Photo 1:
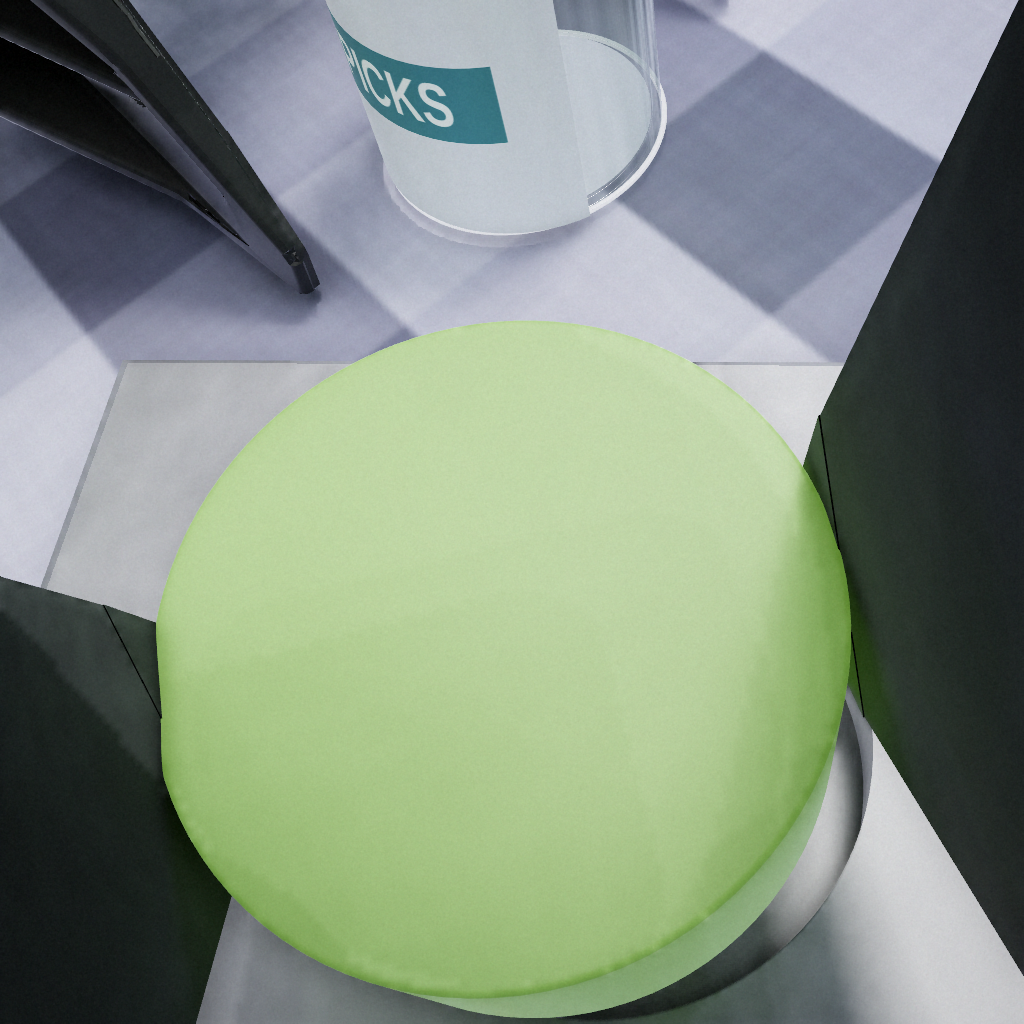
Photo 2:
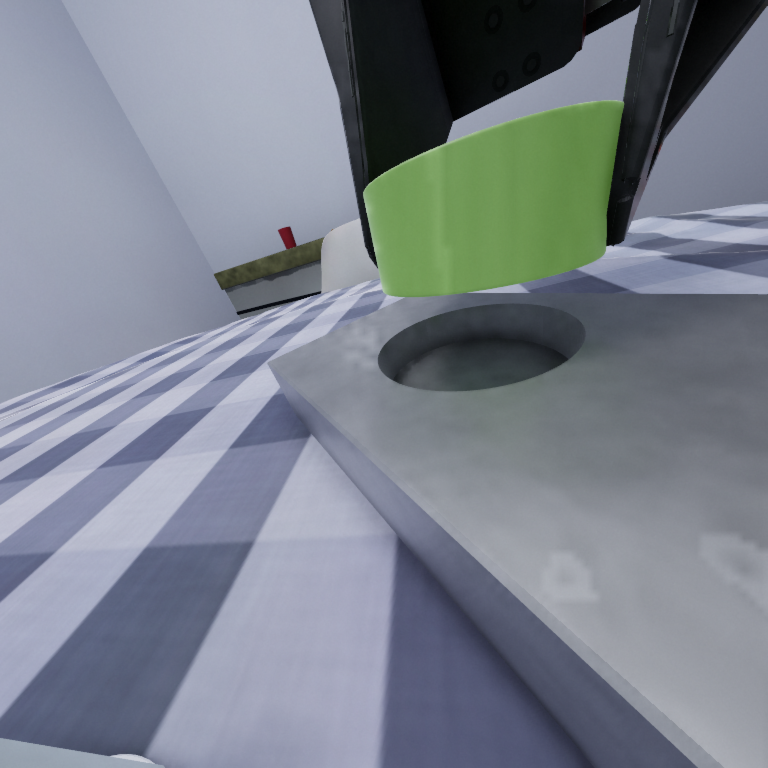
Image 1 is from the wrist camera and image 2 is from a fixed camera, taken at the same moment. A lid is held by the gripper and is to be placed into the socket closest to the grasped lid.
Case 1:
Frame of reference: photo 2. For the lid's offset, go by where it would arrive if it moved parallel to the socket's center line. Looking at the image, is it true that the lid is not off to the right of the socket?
No
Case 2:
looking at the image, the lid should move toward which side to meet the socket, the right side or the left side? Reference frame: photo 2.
the left side
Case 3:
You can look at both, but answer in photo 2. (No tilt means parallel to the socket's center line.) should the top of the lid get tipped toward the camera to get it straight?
yes
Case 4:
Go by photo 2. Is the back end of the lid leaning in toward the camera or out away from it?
away
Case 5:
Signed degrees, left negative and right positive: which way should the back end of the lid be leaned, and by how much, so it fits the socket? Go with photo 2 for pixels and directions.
-3°
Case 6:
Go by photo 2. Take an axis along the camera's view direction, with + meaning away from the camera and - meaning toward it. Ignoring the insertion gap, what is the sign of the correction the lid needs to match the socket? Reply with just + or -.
-
